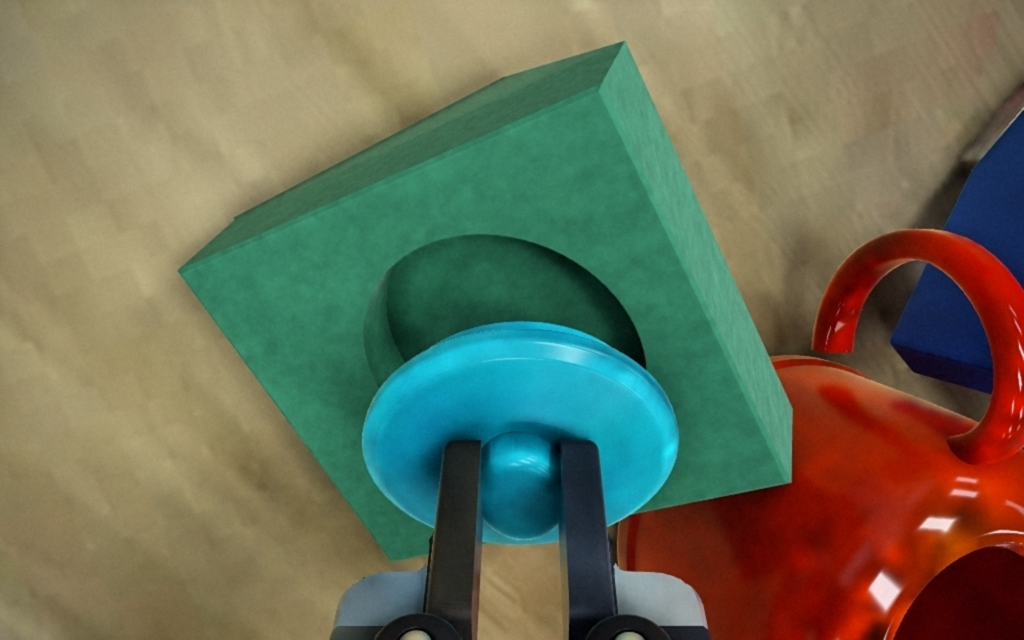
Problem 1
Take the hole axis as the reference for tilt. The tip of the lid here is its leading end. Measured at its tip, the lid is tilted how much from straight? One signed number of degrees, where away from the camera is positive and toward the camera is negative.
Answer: -3.3°
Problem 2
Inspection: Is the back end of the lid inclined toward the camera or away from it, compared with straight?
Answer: The back end is inclined 3.3° away from the camera.
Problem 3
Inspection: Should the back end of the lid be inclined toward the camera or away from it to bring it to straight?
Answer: The back end should be inclined 3.3° toward the camera.
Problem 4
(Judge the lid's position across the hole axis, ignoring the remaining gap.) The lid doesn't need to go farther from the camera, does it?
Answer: Yes, it does.
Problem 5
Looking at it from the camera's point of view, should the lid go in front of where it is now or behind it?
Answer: behind
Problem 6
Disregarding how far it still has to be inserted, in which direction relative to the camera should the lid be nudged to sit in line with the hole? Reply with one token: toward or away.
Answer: away
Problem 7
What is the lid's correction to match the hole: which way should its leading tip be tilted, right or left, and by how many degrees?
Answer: Right, 16.7 degrees
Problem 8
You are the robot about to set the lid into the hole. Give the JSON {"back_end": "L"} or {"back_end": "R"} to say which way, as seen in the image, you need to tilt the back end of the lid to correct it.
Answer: {"back_end": "L"}
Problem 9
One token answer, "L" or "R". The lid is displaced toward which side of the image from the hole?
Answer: R
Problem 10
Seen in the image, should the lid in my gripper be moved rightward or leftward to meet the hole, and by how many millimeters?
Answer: Leftward, 7 mm
